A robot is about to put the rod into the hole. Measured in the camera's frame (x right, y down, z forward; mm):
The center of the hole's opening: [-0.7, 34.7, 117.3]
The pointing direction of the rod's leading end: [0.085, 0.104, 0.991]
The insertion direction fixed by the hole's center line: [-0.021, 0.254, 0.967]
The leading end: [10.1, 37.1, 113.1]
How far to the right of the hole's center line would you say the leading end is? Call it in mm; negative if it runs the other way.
10.7
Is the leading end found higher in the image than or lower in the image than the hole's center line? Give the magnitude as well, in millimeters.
3.4 mm lower
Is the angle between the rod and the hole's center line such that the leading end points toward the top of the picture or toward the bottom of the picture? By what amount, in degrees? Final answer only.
9° up
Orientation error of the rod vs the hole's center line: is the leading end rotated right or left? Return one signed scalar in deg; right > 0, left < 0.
6
